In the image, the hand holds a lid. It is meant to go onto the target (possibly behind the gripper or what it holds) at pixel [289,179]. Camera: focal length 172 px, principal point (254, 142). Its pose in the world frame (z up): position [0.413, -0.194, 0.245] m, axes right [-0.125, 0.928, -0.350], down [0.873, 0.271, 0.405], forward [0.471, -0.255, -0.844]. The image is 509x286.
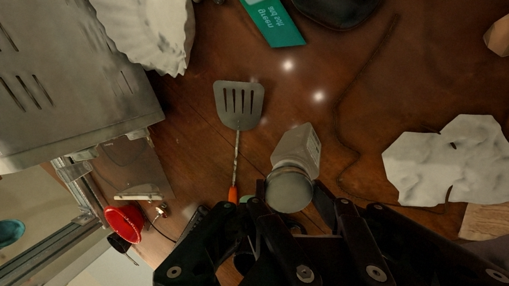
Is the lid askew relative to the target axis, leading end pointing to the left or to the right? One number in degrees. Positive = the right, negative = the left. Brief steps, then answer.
Leading end at (287, 186)
10 mm back along its center line: (289, 192)
If it were straight, that would be at (284, 193)
The difference has a component of 3.8 px to the right
At about 1.18 px/mm, that's 3.8 / 1.18 = 3.2 mm
Its rear end leans asin(3.2 / 10) = 19° that way, so its leading end points to the left
Final answer: -19
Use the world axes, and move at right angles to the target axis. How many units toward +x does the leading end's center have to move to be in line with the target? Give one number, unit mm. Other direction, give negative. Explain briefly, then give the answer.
Move to the right ≈ 0.4 mm, along [0.01, 1.00, 0.00]
Move further from the camera ≈ -0.1 mm, along [1.00, -0.01, 0.00]
x: 0.4 × 0.01 + -0.1 × 1.0 = -0.1 mm
Final answer: -0.1
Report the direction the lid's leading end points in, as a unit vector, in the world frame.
[0.16, -0.32, -0.93]
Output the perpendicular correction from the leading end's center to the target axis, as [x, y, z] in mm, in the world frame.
[0.0, 0.4, 0.0]
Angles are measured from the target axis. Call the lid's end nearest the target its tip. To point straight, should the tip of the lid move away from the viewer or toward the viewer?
toward
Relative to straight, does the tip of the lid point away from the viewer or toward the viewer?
away
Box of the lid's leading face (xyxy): [263, 164, 311, 206]
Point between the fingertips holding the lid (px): (286, 187)
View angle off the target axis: 37 degrees
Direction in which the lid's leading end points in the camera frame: [0.01, -0.32, 0.95]
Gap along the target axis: 11.6 mm
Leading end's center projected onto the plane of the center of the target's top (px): (289, 179)
